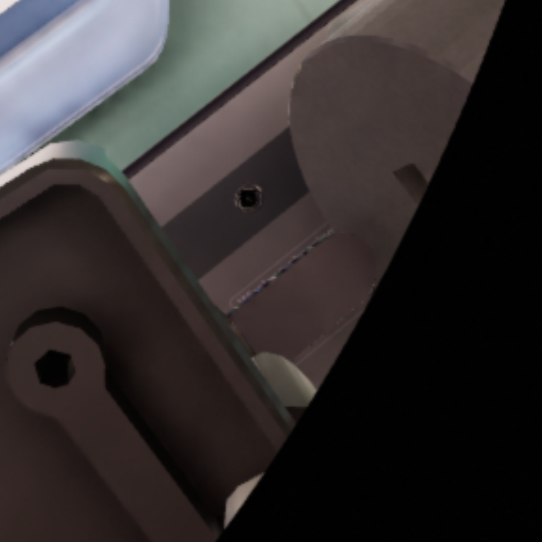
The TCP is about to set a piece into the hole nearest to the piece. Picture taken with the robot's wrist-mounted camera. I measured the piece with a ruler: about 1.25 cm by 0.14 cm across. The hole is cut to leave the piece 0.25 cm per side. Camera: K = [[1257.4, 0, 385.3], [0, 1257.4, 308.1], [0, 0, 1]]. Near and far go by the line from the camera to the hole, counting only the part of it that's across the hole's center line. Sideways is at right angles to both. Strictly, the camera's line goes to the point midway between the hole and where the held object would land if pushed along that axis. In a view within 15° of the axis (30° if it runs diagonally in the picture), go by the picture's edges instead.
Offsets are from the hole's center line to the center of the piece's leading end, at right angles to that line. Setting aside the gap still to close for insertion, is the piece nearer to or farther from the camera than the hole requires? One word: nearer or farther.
farther
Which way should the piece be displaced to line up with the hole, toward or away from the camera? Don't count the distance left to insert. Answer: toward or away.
toward
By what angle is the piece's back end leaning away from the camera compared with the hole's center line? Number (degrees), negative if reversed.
+5
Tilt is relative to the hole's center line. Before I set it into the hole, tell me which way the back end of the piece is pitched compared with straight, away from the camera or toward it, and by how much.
Away from the camera by 5°
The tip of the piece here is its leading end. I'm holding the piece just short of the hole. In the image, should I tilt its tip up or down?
Up
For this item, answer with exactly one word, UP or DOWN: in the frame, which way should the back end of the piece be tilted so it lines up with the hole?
DOWN
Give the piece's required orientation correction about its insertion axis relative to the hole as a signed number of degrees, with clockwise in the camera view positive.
-8°
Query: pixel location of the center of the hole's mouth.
[435, 210]
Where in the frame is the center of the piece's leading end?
[368, 248]
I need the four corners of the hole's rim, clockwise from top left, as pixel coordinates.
[392, 172], [412, 162], [479, 249], [457, 256]
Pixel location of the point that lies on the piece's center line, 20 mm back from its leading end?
[279, 321]
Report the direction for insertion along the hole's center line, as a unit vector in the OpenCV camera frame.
[0.63, -0.63, 0.47]
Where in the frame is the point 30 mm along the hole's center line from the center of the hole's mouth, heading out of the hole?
[312, 330]
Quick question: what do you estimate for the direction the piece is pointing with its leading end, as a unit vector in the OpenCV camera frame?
[0.70, -0.60, 0.39]
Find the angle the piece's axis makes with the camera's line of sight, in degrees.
66°
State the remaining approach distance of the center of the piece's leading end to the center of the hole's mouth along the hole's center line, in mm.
7.1 mm
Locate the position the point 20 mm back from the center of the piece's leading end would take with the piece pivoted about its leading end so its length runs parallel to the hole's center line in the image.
[288, 325]
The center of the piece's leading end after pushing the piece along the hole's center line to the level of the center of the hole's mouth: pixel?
[395, 222]
